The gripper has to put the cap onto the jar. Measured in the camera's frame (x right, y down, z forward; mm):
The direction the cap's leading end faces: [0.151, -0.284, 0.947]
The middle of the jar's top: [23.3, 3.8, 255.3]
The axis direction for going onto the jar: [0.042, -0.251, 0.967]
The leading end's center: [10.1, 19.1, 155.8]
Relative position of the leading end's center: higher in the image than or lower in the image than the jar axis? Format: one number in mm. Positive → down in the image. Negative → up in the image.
-10
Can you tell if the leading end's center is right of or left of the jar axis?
left
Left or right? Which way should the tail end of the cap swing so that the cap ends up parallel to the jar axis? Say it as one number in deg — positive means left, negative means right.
-6
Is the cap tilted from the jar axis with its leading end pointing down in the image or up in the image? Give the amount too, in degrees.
up, 2°
